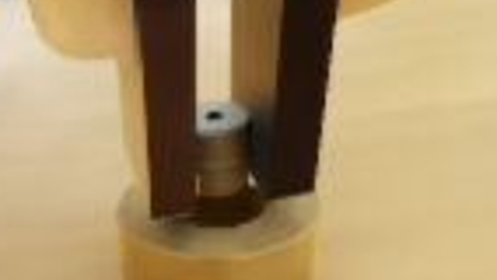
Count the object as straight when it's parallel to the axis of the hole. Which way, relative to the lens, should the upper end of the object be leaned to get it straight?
Away from the lens
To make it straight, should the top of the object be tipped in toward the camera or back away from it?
It should be tipped 6 degrees back away from the camera.
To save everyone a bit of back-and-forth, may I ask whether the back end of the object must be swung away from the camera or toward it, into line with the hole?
Away
